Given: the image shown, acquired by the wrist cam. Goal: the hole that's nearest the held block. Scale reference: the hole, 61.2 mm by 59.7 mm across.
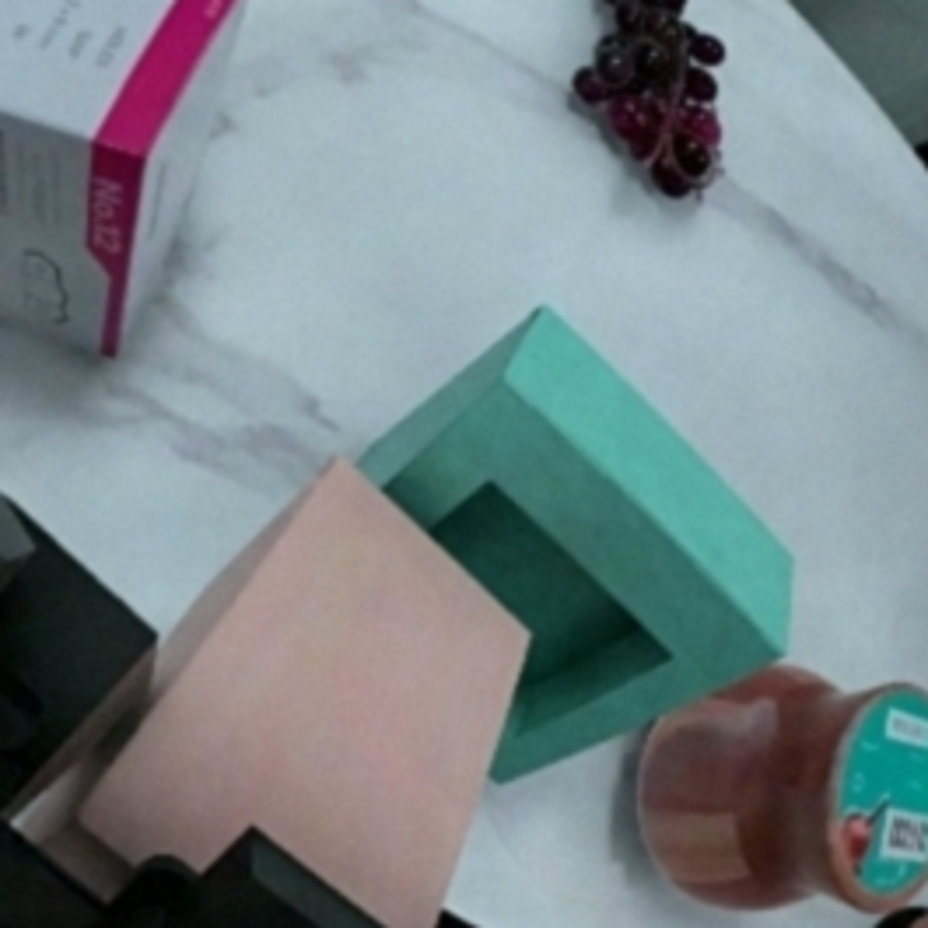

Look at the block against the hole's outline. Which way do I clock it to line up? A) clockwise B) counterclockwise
B
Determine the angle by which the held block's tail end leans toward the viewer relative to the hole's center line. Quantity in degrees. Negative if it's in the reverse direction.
+7
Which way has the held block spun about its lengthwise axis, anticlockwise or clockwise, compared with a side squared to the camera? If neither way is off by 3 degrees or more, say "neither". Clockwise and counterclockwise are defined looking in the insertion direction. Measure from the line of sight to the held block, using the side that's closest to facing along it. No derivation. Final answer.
clockwise
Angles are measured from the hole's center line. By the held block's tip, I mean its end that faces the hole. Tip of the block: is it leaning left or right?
Left.
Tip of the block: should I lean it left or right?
Right.
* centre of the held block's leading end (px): [360, 608]
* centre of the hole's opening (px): [503, 627]
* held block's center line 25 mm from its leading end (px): [323, 677]
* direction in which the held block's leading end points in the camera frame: [0.39, -0.52, 0.76]
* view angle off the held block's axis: 43 degrees
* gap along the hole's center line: 11.2 mm
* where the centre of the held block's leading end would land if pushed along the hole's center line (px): [379, 578]
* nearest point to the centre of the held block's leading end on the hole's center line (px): [488, 659]
